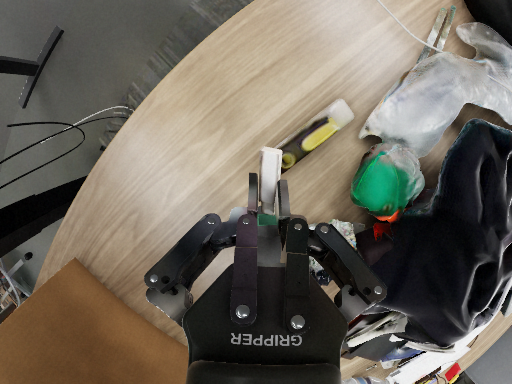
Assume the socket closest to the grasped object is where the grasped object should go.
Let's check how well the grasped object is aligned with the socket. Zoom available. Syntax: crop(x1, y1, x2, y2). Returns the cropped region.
crop(230, 140, 330, 240)
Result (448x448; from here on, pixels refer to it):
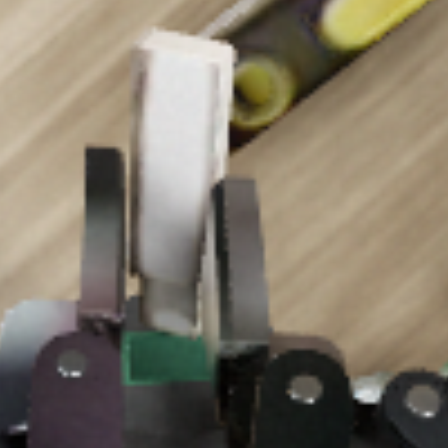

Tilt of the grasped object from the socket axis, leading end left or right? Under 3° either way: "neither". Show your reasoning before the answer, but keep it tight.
Leading end at (171, 325)
50 mm back along its center line: (183, 90)
If it were straight, that would be at (171, 87)
The difference has a component of 12.5 px right
At about 6.47 px/mm, that's 12.5 / 6.47 = 1.9 mm
Its back end leans asin(1.9 / 50) = 2° that way, so its leading end points left
=> neither

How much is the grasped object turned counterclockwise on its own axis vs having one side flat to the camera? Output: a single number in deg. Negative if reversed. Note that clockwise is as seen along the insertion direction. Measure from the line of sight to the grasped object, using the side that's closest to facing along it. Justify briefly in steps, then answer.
Across its leading end, its midline runs from (142, 316) to (200, 333)
Square to the camera, that would run from (140, 323) to (202, 326)
So it's rolled about 19° clockwise
=> -19

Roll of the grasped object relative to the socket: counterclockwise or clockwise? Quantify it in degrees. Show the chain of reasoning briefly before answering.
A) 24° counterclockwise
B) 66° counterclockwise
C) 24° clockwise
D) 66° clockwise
Across its leading end, its midline runs from (142, 316) to (200, 333)
Matched to the socket, that would run from (140, 325) to (202, 324)
So it's rolled about 24° clockwise
=> C

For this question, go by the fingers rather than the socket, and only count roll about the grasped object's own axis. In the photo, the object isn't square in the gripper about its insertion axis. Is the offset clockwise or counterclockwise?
Clockwise

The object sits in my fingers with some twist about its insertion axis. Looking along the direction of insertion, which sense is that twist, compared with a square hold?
Clockwise

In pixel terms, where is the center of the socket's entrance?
(178, 356)

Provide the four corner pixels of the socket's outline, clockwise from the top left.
(128, 337), (225, 333), (231, 376), (129, 380)

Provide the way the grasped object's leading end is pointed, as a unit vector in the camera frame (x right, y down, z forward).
[-0.01, 0.78, 0.63]

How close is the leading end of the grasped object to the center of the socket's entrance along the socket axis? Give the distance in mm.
8.0 mm

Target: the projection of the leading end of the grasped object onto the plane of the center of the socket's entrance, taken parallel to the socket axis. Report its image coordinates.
(171, 356)
